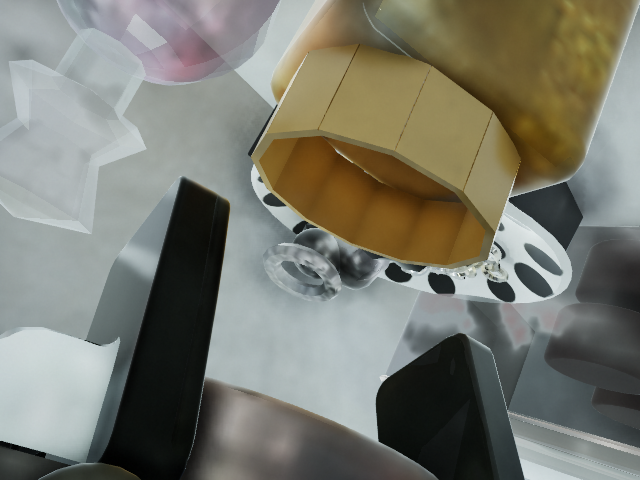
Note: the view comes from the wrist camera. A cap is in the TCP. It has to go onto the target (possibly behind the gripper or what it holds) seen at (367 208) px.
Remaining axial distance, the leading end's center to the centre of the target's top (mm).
34.2 mm
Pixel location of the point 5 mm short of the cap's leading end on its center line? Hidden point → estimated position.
(278, 470)
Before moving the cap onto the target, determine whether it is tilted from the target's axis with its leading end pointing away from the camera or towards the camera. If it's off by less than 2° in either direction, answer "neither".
Away
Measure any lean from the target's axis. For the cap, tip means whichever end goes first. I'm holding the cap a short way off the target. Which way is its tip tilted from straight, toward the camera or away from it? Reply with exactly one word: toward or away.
away
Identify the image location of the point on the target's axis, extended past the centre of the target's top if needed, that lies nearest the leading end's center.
(273, 424)
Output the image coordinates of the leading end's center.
(291, 432)
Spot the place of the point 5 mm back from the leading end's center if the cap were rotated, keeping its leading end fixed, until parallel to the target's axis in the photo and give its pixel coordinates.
(275, 469)
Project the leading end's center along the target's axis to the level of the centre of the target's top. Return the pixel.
(383, 215)
